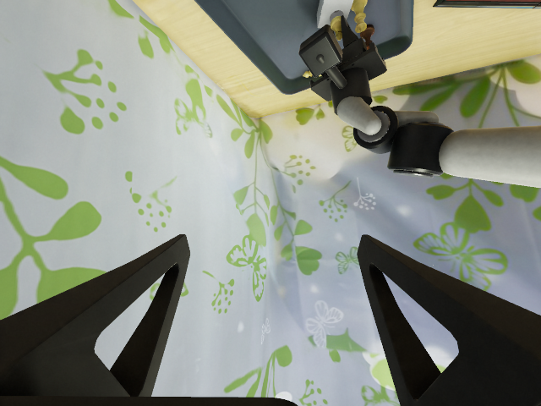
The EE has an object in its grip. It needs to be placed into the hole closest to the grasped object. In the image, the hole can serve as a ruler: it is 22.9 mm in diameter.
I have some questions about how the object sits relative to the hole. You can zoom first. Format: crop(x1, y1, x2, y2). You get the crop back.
crop(280, 0, 380, 100)
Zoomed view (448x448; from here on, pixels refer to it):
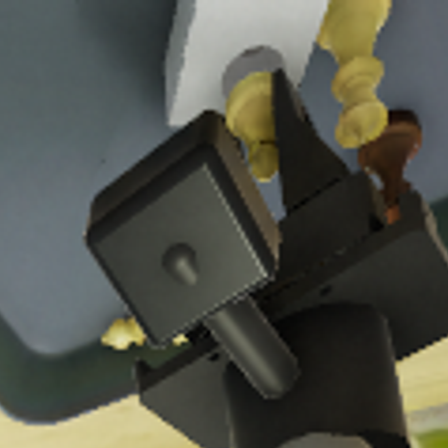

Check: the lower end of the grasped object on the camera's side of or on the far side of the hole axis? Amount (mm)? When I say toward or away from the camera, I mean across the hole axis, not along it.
camera's side, 0.4 mm

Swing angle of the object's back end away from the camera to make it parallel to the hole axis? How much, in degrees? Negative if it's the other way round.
2

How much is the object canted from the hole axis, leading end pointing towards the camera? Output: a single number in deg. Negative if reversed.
-2

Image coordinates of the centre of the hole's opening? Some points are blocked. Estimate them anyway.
[252, 76]

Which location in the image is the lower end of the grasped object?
[253, 100]

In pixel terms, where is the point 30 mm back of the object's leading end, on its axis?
[266, 168]

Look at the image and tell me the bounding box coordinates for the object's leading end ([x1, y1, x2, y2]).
[224, 70, 283, 128]

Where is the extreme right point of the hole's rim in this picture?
[285, 65]

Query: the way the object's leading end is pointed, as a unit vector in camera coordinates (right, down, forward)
[-0.10, -0.98, 0.19]

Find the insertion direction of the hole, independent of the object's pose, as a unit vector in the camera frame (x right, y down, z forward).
[-0.02, -0.99, 0.13]

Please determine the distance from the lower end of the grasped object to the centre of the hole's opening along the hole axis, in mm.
10.0 mm

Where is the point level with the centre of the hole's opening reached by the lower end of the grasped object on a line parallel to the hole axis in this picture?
[252, 75]

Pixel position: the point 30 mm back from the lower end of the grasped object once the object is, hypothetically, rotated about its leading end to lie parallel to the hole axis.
[258, 173]
